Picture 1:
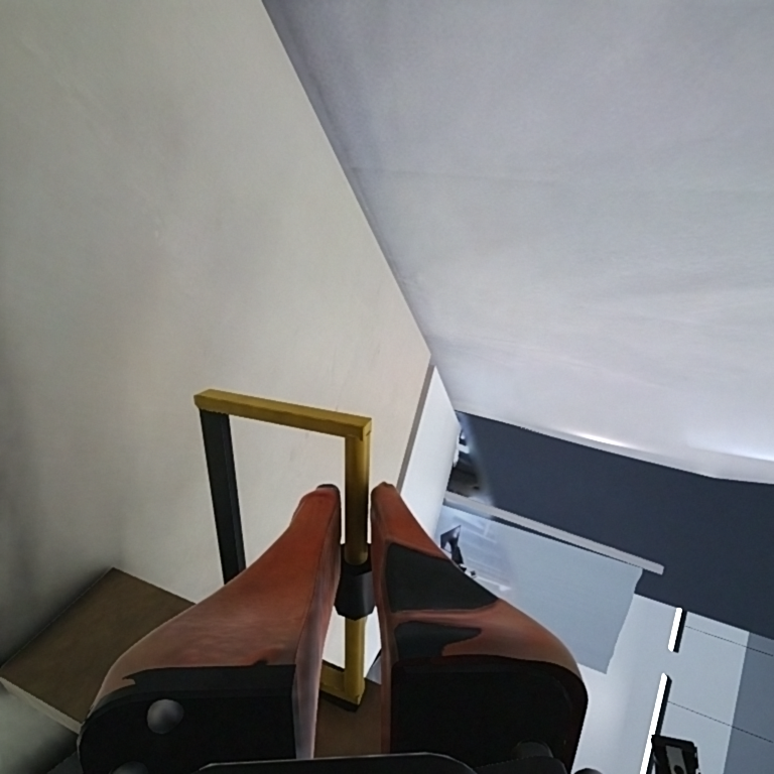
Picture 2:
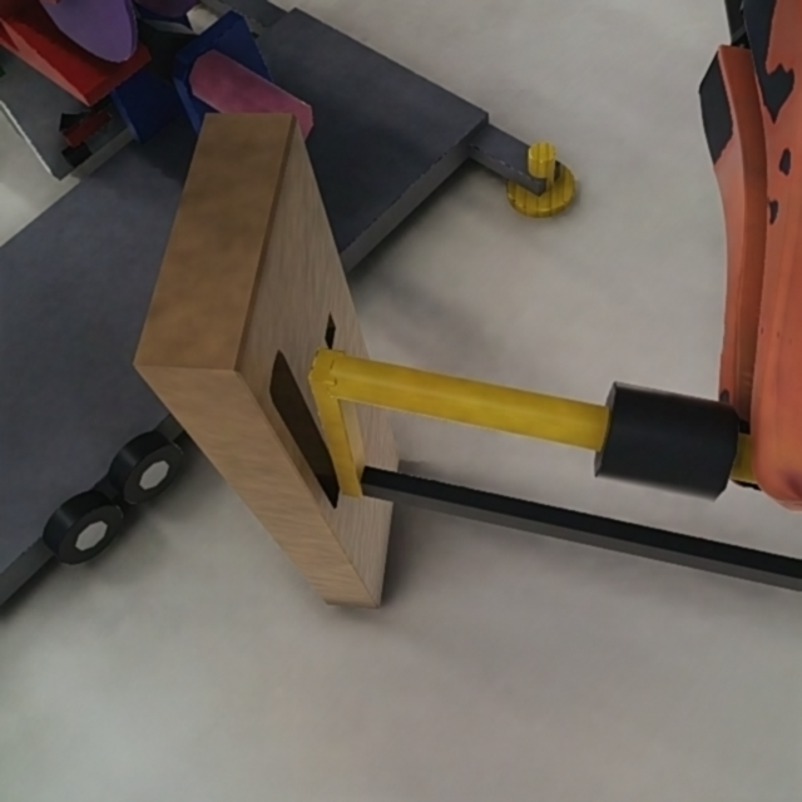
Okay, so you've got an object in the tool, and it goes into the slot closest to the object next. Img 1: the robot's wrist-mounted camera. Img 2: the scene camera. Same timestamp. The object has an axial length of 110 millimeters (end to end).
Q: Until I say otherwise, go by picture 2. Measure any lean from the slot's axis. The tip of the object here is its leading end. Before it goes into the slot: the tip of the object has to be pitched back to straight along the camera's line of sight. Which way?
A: Away from the lens
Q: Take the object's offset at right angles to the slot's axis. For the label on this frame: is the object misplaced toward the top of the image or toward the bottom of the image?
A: Top
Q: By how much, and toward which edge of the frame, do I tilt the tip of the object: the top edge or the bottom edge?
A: 8° toward the bottom edge
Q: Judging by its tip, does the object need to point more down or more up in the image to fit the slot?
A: down
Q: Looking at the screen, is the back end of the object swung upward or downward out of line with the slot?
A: downward
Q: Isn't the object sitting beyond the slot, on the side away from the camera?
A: No
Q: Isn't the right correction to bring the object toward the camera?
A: No
